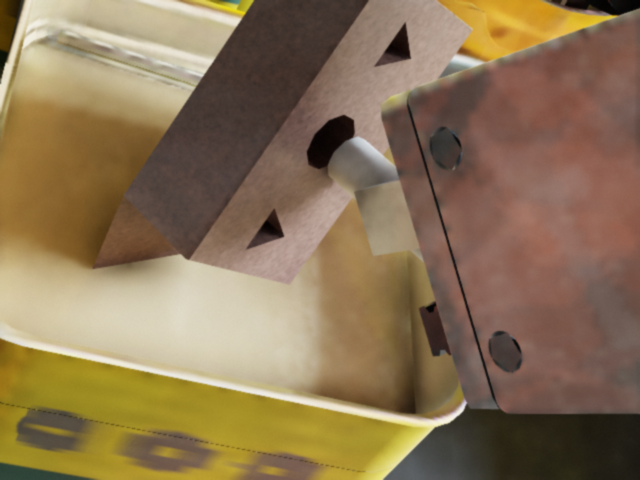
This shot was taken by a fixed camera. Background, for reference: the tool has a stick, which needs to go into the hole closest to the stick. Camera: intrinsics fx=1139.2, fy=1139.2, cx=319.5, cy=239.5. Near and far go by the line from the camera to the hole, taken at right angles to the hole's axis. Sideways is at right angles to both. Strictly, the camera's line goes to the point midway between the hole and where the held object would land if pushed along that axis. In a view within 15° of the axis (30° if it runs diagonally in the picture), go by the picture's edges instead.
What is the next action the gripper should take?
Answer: Move the stick 8.7 mm towards the camera. Then slide it straight in.
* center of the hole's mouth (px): x=331, y=142
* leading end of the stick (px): x=347, y=157
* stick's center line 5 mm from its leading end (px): x=360, y=169
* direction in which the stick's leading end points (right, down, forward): [-0.62, -0.60, 0.51]
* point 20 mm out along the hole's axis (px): x=387, y=189

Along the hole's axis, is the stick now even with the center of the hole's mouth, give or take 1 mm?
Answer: yes
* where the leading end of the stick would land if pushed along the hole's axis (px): x=345, y=156
